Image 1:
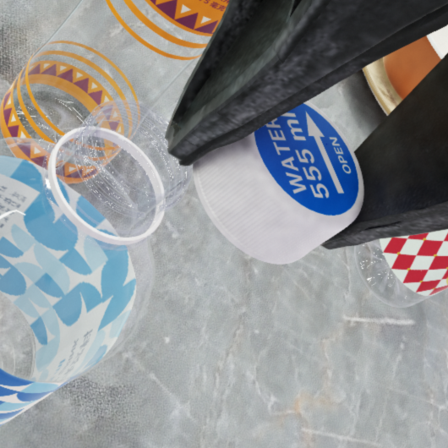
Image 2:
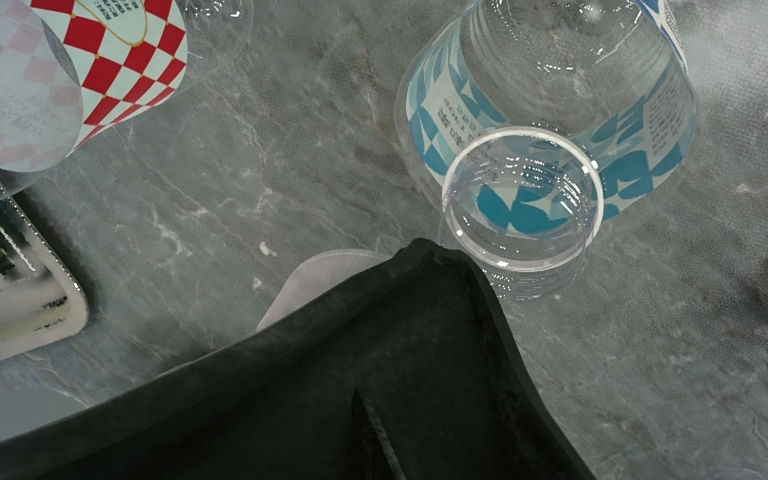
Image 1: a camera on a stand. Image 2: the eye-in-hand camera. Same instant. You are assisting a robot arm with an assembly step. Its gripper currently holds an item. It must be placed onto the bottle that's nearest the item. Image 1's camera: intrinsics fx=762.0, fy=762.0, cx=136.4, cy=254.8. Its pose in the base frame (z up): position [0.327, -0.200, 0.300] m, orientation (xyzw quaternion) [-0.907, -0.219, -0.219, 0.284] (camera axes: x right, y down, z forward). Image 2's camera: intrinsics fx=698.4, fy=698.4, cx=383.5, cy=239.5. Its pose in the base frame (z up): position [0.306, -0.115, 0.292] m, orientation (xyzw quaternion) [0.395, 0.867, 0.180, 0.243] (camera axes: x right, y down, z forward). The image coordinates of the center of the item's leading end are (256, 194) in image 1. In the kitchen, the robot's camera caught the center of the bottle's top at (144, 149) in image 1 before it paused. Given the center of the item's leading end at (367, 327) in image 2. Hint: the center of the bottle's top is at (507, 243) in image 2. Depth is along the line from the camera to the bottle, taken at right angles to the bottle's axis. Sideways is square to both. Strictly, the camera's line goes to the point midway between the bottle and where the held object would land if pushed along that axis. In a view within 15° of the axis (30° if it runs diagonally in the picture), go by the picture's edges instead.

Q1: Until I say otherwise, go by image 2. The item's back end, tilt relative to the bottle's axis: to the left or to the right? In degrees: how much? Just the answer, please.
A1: 0°

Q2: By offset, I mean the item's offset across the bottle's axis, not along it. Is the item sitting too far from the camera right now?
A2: Yes

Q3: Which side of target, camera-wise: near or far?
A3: Far.
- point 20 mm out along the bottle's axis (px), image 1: (199, 95)
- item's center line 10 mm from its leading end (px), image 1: (290, 167)
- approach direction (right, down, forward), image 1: [-0.52, 0.42, 0.74]
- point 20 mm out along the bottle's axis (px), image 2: (488, 313)
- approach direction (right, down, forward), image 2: [0.28, -0.51, 0.82]
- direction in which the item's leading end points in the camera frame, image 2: [0.28, -0.50, 0.82]
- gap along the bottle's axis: 0.017 m
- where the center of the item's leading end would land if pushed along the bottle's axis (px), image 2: (394, 271)
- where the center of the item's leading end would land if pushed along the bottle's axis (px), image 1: (205, 232)

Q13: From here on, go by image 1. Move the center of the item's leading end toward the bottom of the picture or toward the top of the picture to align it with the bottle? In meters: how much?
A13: 0.022 m up

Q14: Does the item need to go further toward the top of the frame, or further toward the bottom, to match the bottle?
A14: Further toward the top

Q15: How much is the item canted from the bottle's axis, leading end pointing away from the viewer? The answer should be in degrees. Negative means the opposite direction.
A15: 0
